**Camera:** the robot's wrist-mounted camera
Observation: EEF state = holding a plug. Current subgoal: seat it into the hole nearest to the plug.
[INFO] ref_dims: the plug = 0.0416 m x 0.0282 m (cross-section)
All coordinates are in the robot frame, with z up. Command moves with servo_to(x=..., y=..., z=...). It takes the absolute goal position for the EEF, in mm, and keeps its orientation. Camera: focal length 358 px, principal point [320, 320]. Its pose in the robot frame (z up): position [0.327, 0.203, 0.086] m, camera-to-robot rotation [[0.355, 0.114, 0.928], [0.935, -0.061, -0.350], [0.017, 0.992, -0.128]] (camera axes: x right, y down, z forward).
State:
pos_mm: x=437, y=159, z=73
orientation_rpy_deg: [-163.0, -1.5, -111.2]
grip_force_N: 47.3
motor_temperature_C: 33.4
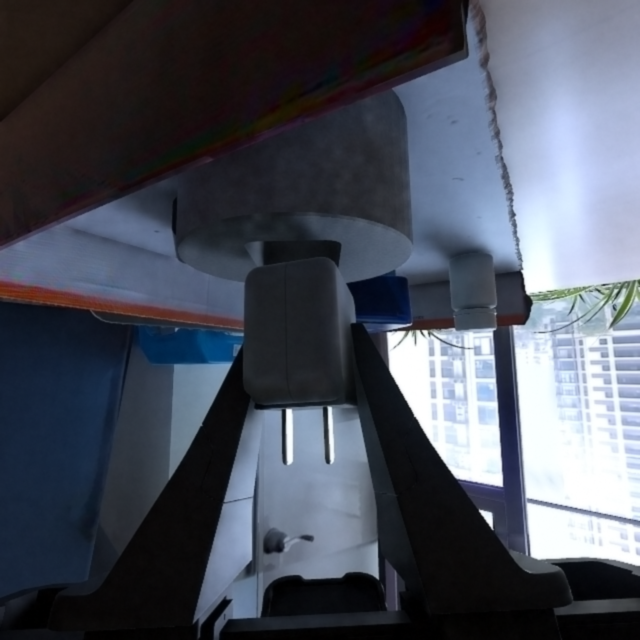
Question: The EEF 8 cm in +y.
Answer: servo_to(x=437, y=239, z=73)
